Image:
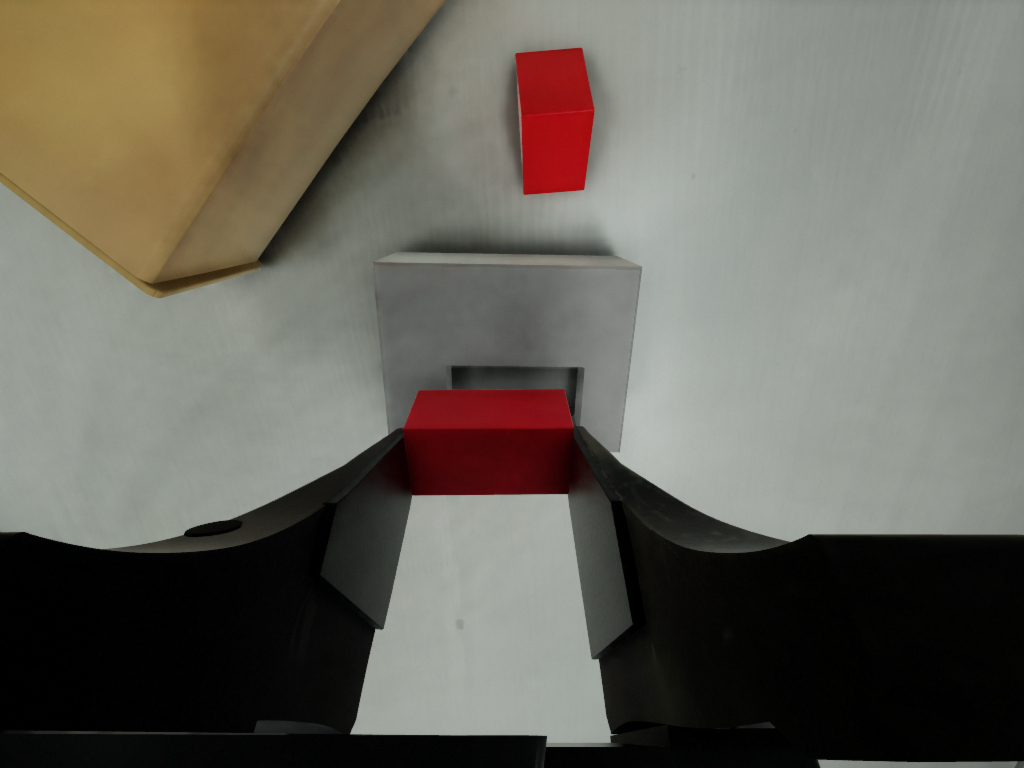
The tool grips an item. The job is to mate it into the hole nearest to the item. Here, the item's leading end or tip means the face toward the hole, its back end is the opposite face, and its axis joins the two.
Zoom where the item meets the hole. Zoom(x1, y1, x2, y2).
zoom(330, 260, 690, 620)
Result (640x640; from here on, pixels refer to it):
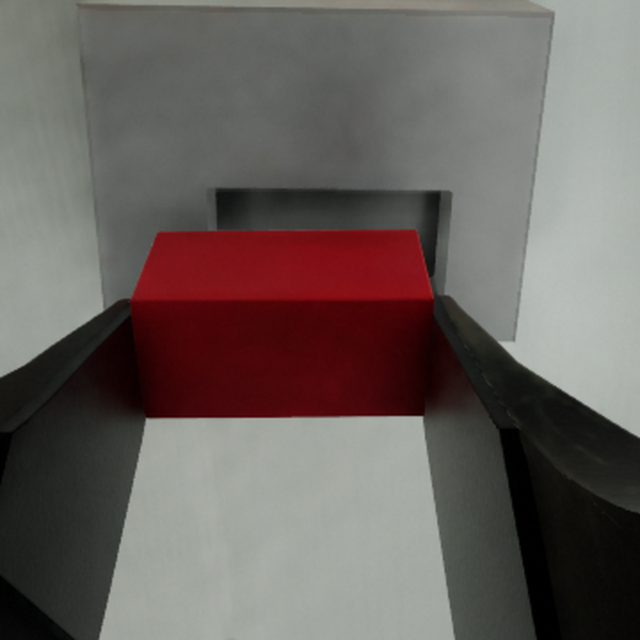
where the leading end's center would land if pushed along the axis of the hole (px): (291, 245)

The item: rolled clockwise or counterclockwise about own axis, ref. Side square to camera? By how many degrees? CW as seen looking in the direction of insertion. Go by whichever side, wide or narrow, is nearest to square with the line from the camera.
5 degrees counterclockwise
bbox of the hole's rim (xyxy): [206, 187, 453, 306]
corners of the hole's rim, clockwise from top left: (206, 187), (453, 190), (443, 306), (210, 303)
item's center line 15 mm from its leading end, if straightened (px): (285, 321)
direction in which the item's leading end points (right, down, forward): [-0.01, -0.45, 0.90]

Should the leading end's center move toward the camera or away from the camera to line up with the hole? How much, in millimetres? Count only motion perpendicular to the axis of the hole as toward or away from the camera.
0.5 mm away

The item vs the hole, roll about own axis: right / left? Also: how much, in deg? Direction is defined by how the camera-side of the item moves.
1 degree left
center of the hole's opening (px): (328, 248)
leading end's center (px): (288, 284)
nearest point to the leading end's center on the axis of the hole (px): (330, 287)
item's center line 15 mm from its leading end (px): (285, 327)

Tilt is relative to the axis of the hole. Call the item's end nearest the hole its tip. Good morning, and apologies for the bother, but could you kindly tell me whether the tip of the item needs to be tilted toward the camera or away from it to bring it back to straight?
Away

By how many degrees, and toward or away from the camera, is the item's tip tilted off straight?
5 degrees, toward the camera.
